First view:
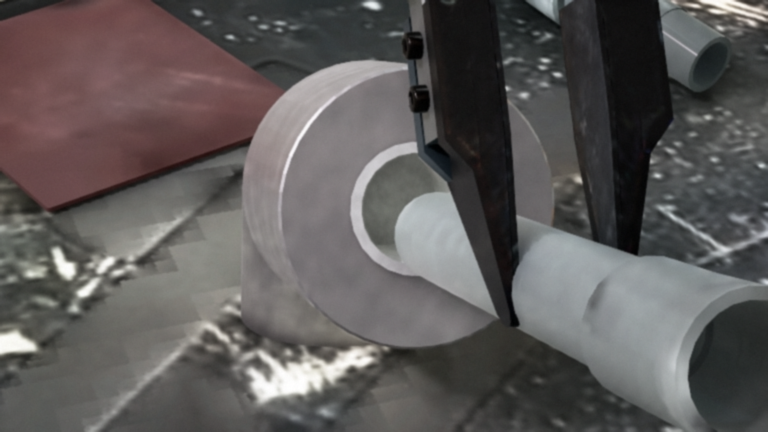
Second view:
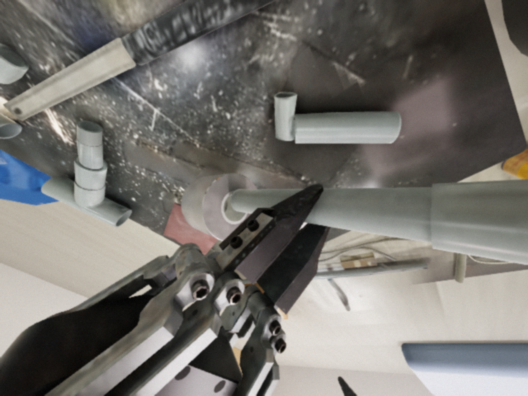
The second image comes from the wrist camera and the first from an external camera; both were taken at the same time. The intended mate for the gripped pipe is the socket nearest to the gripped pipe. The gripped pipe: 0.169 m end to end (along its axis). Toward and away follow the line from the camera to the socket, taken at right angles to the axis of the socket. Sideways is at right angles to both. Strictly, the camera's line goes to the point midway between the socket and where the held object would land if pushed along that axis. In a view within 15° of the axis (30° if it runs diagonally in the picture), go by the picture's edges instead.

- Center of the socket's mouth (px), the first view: (419, 209)
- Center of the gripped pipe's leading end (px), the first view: (439, 235)
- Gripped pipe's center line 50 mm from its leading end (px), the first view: (506, 264)
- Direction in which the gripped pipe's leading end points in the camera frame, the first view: [-0.24, -0.10, 0.96]
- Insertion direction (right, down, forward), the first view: [-0.23, -0.11, 0.97]
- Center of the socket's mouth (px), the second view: (235, 207)
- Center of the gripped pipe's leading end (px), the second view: (238, 200)
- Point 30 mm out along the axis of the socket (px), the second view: (255, 210)
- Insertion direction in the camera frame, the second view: [-0.68, -0.04, 0.73]
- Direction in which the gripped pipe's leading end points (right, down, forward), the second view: [-0.68, -0.03, 0.74]
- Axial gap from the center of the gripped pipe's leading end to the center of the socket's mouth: 0.0022 m
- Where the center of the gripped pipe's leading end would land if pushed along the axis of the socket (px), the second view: (237, 200)
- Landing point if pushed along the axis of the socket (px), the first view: (436, 234)

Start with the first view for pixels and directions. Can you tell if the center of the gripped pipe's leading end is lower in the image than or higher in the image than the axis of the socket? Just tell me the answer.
Lower

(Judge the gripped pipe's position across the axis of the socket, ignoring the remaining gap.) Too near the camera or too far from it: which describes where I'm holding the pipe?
Too far from it.

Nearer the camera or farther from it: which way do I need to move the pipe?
Nearer the camera.

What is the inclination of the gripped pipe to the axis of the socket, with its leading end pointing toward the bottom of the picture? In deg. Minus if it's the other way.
0.5

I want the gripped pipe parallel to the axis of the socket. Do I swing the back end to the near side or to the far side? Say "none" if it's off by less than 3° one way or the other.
none

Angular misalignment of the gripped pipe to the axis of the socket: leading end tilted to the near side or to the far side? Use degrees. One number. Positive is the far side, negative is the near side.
-0.8

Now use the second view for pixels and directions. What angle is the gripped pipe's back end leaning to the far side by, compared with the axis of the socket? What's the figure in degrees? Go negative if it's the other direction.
-0.8

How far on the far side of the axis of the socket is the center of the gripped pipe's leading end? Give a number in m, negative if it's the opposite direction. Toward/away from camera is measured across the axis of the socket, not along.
0.0011

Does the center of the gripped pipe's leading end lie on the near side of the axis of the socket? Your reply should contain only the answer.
No
